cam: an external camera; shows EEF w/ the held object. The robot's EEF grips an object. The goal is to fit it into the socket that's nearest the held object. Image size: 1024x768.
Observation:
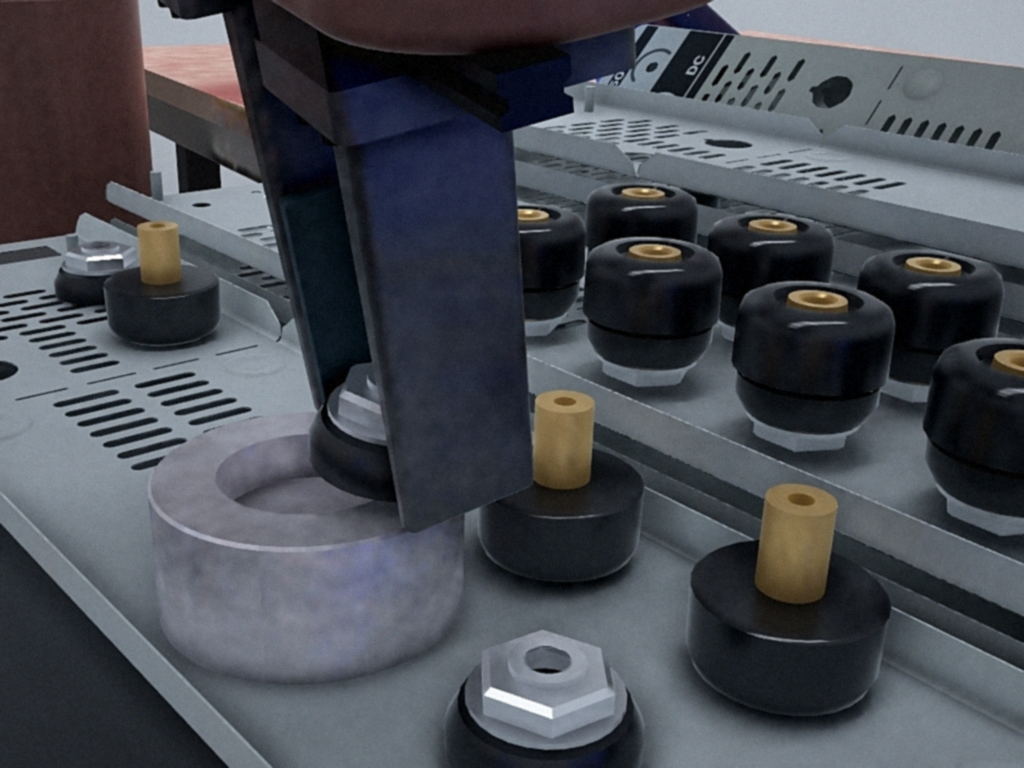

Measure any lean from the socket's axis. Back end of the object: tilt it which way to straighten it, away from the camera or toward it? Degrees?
Away from the camera, 6°
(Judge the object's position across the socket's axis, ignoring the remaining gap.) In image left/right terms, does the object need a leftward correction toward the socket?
Yes
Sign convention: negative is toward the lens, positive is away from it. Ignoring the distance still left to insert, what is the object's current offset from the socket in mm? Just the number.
-4.6
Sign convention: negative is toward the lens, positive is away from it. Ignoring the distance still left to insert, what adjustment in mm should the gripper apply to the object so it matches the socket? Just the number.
4.6
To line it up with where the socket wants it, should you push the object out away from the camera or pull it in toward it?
Push out
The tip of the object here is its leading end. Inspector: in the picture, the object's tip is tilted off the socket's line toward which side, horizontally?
Left
